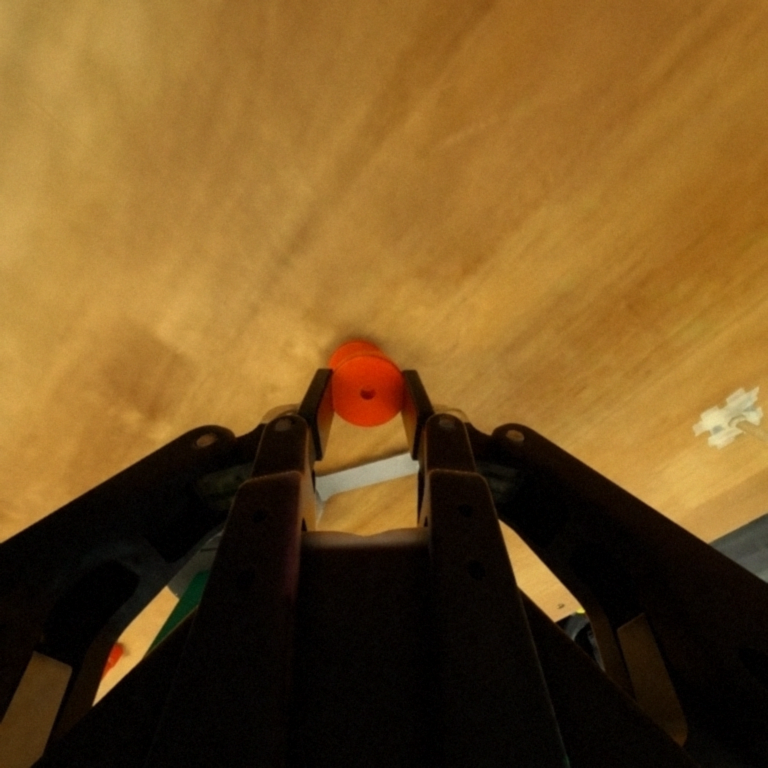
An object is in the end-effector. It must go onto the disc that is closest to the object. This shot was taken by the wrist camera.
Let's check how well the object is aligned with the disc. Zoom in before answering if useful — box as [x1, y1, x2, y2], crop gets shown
[300, 310, 430, 440]
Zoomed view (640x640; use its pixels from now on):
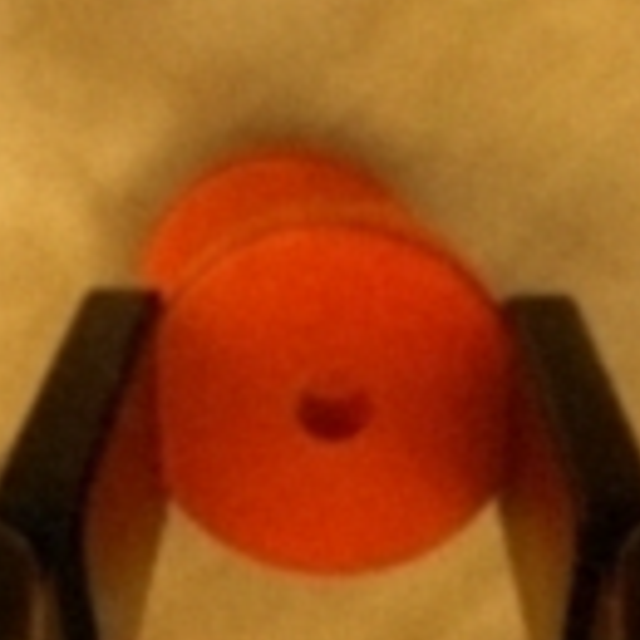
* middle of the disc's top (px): (288, 302)
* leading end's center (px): (335, 372)
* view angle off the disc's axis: 18.4°
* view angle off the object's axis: 21.7°
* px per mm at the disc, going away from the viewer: 7.7
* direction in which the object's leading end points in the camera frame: [-0.06, -0.36, 0.93]
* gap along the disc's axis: 26.2 mm
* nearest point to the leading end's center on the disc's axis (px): (274, 382)
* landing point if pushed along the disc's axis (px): (338, 294)
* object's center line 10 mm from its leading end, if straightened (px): (333, 411)
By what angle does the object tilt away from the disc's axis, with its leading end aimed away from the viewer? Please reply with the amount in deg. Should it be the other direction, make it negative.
-0.1
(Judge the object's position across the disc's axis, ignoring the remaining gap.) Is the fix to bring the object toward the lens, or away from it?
Away from the lens, 1.8 mm.
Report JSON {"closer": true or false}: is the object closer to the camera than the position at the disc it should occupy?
{"closer": true}
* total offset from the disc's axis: 6.3 mm
